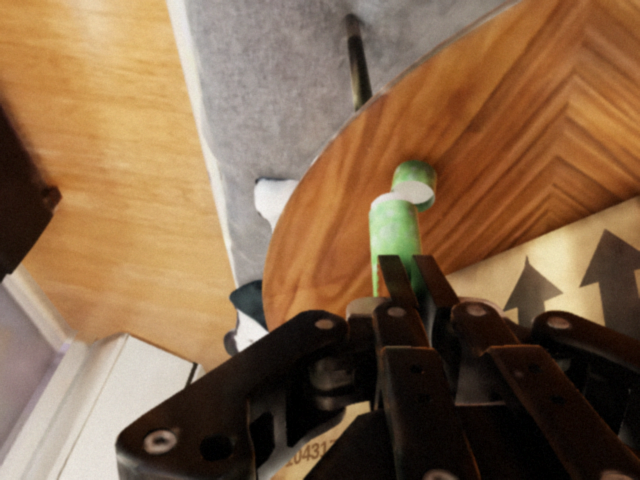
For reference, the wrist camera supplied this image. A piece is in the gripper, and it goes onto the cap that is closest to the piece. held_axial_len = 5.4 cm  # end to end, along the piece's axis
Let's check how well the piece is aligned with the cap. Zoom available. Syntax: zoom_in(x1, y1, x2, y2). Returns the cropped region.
zoom_in(290, 70, 480, 260)
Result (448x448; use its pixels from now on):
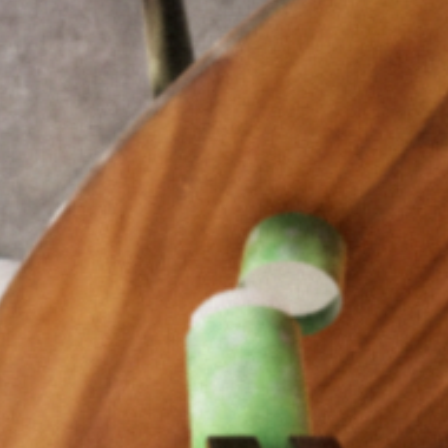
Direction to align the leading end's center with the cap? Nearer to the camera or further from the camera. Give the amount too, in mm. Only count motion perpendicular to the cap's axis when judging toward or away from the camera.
Further, 10.2 mm
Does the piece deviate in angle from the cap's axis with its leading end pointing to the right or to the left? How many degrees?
Left, 12.6 deg
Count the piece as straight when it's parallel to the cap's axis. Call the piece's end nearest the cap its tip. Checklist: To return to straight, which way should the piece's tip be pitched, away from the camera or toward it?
The tip should be pitched 10.0° away from the camera.
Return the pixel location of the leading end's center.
[240, 314]
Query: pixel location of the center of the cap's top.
[291, 282]
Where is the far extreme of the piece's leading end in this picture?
[235, 342]
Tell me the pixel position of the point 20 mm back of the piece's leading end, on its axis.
[251, 422]
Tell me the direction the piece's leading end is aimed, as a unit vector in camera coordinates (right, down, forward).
[-0.01, -0.86, 0.51]
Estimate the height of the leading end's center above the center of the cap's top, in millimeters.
20.1 mm
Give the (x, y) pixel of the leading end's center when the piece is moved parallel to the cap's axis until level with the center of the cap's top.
[254, 232]
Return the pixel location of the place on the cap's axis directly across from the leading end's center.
[279, 364]
